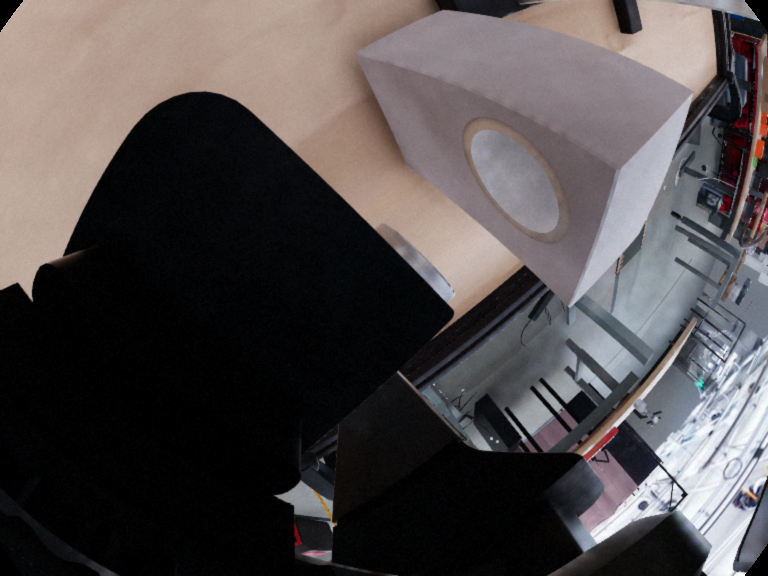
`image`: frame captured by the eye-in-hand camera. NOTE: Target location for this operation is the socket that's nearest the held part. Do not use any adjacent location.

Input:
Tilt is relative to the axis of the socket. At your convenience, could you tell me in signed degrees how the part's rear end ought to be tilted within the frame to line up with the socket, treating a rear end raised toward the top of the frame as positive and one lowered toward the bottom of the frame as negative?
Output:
+8°

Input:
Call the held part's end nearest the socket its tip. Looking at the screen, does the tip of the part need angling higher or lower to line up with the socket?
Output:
Lower

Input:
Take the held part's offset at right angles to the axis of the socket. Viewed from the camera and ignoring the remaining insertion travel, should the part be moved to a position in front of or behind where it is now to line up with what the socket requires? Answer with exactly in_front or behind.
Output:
in_front

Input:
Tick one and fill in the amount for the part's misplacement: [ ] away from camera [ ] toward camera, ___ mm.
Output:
Away from camera, 15.8 mm
